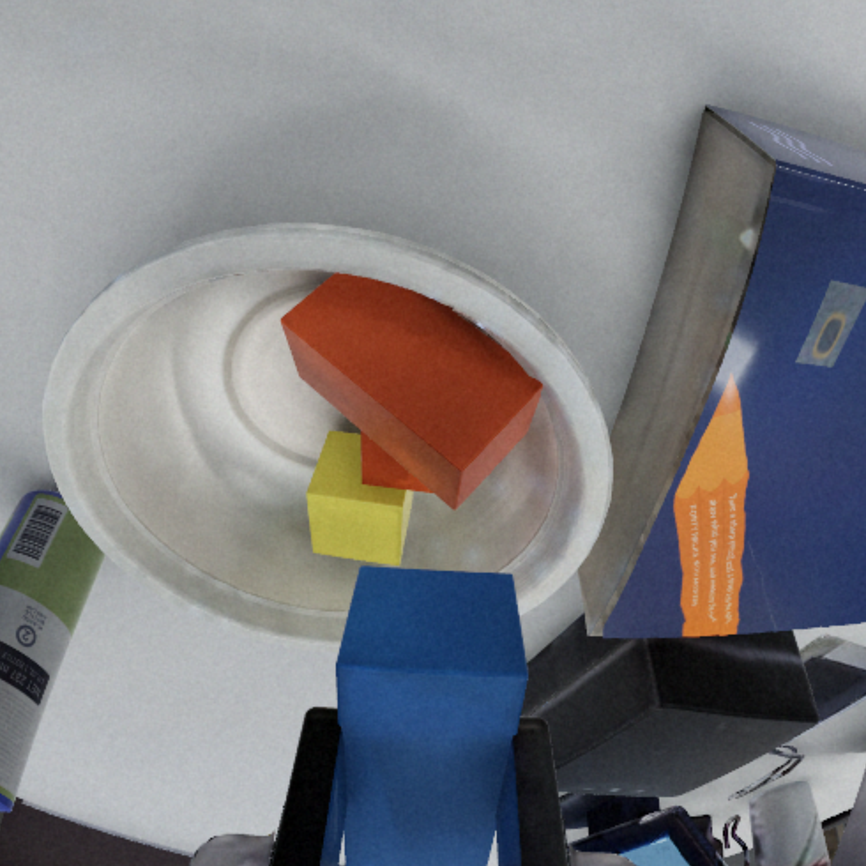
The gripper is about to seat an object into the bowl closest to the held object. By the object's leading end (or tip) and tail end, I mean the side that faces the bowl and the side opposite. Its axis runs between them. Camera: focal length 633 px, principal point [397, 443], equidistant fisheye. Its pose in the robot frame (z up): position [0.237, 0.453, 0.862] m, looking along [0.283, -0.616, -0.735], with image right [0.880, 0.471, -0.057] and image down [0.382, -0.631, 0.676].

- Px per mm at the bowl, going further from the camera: 2.5

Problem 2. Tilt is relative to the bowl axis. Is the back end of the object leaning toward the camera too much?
Yes

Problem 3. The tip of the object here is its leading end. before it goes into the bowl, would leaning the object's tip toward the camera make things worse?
no
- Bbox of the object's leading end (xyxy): [359, 564, 513, 776]

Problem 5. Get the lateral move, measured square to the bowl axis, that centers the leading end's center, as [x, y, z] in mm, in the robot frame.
[-27.5, -14.2, 0.0]
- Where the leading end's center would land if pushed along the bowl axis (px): [433, 518]
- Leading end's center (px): [428, 686]

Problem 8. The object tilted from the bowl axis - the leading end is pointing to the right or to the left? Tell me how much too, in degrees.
3° right
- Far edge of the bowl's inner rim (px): [316, 641]
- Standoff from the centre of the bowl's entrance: 48 mm

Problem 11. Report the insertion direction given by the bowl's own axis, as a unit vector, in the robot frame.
[0.00, 0.00, -1.00]
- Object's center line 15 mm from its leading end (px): [425, 735]

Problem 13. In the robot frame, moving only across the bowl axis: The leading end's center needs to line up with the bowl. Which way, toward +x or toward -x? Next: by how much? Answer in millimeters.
27 mm -x

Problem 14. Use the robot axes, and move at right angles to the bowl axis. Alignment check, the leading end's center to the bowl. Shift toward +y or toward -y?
-y

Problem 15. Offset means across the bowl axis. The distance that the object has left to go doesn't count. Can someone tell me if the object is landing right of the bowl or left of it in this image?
It's landing right of it.

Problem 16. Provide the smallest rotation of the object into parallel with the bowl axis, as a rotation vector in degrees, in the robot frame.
[19, 12, 0]
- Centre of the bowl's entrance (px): [315, 511]
